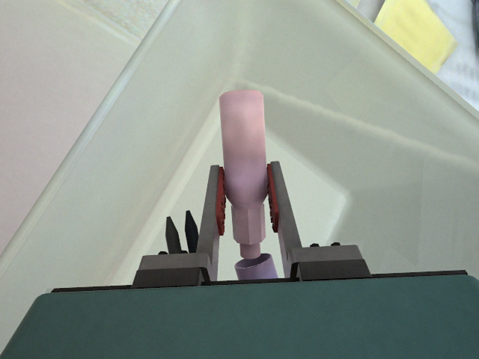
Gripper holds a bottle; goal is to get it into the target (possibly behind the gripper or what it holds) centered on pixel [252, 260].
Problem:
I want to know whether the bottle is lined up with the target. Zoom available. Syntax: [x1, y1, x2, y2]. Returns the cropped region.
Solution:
[200, 170, 330, 300]
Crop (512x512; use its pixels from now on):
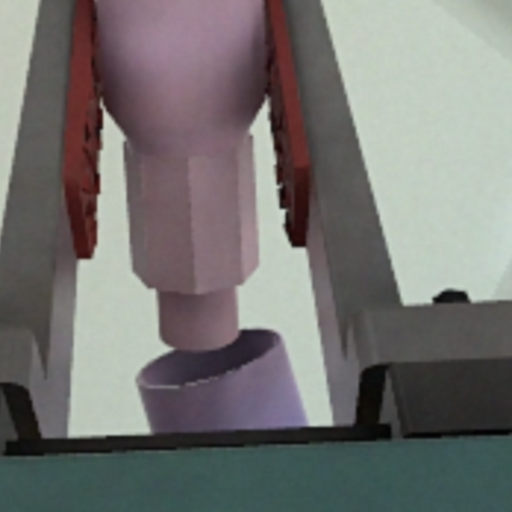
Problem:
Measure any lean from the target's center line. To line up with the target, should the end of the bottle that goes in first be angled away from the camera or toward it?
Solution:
toward
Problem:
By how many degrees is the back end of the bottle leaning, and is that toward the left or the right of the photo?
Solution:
12°, toward the right.
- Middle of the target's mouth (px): (208, 357)
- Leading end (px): (199, 332)
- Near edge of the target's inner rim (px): (214, 376)
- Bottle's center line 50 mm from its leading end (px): (180, 28)
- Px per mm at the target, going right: 6.0
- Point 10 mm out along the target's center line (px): (191, 299)
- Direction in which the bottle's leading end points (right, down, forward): [0.06, 0.98, 0.17]
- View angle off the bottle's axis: 64°
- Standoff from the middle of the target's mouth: 5.6 mm
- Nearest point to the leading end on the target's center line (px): (198, 324)
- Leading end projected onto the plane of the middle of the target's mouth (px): (209, 365)
